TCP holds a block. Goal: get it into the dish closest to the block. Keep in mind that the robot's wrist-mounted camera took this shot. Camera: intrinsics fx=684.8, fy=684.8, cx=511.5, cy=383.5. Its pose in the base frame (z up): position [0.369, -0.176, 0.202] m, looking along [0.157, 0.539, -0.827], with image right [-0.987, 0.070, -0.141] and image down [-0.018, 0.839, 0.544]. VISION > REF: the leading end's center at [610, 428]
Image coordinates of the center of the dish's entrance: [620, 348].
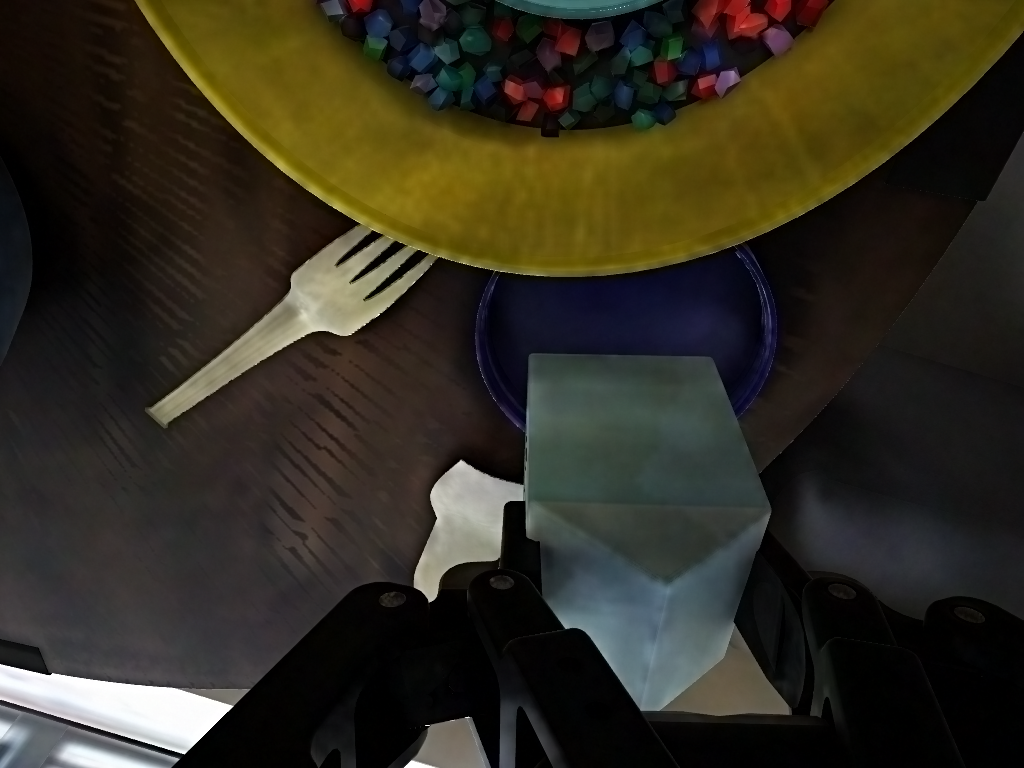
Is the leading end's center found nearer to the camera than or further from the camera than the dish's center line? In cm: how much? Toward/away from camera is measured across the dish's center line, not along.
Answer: further, 0.90 cm

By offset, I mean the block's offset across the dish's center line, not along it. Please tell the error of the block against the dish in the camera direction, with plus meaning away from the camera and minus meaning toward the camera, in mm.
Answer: +9.0 mm

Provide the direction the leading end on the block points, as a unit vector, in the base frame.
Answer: [0.10, -0.05, -0.99]

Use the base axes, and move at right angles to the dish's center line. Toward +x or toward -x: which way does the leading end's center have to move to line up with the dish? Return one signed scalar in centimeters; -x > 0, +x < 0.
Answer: 0.23

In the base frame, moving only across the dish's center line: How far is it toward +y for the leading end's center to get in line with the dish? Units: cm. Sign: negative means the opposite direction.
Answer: -0.90

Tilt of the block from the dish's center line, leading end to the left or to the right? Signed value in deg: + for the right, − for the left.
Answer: -6

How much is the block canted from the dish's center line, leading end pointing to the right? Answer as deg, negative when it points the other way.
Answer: -6

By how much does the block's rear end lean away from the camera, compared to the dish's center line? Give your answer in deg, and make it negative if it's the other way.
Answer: 3

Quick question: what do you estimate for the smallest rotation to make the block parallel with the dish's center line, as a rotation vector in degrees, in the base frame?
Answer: [3, 6, 0]

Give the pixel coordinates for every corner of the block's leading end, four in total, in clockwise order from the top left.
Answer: [527, 349], [712, 355], [682, 496], [523, 490]

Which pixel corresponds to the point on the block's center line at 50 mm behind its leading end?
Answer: [627, 570]

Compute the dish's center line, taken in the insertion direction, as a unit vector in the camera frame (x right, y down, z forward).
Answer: [0.14, -0.54, 0.83]

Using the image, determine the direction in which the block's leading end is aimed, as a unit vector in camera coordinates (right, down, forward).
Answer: [0.04, -0.58, 0.81]

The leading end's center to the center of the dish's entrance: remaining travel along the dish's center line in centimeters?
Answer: 2.90 cm

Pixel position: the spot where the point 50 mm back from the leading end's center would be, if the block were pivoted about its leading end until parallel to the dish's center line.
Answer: [605, 563]

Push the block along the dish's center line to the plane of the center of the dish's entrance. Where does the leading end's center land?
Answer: [612, 373]

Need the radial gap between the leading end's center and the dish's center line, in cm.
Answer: 0.93 cm
